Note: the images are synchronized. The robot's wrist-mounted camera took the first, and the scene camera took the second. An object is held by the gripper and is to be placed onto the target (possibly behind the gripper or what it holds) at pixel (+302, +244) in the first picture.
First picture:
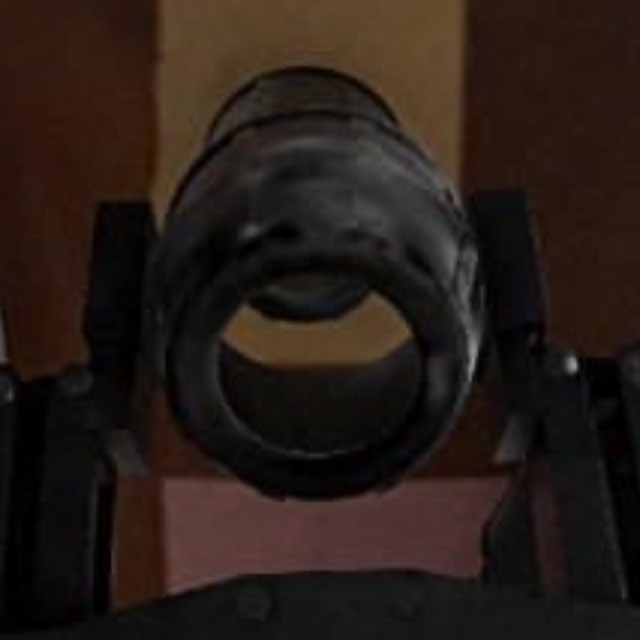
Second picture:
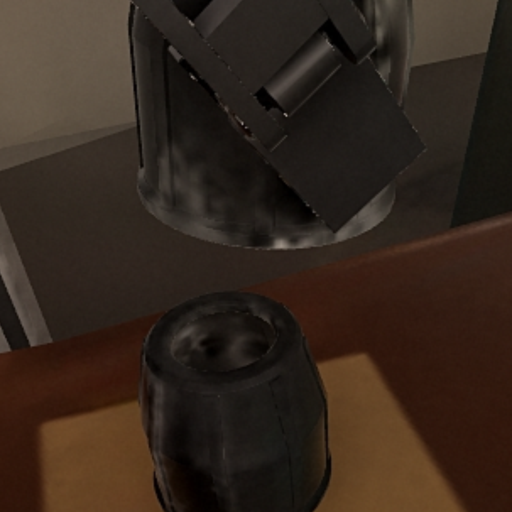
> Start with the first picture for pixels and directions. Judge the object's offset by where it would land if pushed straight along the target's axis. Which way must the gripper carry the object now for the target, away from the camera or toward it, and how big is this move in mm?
Away from the camera, 12.1 mm.

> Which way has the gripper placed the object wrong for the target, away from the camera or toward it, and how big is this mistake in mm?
Toward the camera, 12.1 mm.

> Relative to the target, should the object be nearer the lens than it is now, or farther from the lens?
Farther

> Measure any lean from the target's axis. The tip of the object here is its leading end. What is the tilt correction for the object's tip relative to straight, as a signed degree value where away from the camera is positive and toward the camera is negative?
-6°

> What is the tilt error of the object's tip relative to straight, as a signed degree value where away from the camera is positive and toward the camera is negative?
+6°

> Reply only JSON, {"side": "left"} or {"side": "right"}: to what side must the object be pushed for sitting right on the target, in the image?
{"side": "left"}
